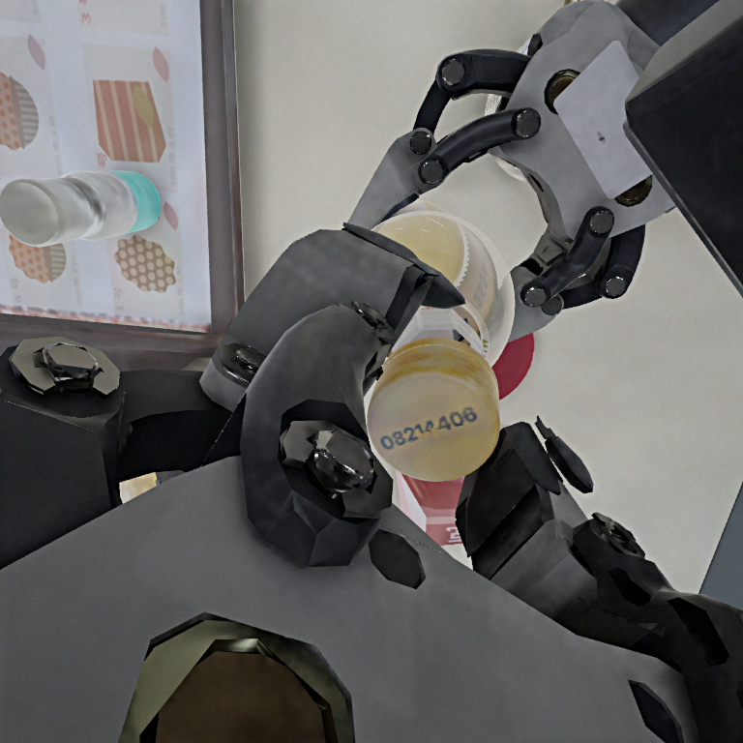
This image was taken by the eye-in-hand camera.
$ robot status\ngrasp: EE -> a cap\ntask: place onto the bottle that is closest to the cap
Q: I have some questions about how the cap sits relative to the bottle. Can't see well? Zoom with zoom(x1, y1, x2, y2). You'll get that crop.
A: zoom(300, 260, 520, 480)
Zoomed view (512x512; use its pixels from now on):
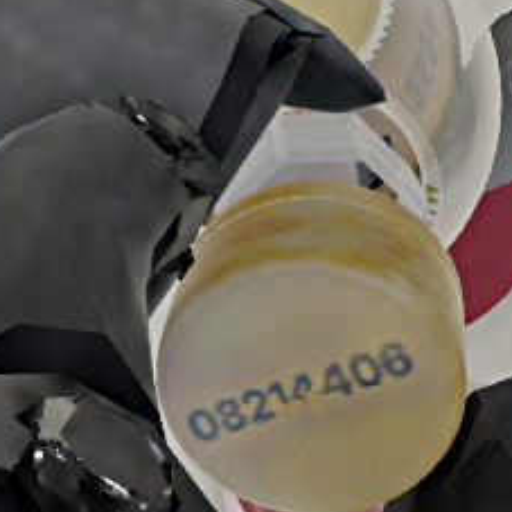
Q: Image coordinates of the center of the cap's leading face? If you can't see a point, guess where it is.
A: [317, 307]
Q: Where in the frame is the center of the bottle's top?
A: [322, 251]
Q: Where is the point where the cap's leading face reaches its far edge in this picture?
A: [343, 425]
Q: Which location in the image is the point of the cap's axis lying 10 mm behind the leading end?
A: [311, 357]
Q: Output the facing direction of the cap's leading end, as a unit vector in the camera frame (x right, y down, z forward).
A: [0.17, -0.44, 0.88]
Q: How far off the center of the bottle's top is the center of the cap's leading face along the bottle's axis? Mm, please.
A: 3.2 mm
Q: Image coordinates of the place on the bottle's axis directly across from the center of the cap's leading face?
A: [325, 262]
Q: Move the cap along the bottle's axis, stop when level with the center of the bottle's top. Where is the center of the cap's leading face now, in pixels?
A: [315, 295]
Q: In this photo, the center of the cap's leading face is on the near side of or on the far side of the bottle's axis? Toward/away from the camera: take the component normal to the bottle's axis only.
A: far side
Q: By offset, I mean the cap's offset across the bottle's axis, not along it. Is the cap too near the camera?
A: No
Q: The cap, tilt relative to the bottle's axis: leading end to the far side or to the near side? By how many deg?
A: 3° to the near side
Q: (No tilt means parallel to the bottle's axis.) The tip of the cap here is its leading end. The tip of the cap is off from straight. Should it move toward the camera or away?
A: away
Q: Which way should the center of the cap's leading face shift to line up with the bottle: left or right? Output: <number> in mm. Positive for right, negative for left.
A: 1.7
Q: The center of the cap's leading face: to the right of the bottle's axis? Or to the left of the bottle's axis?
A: left
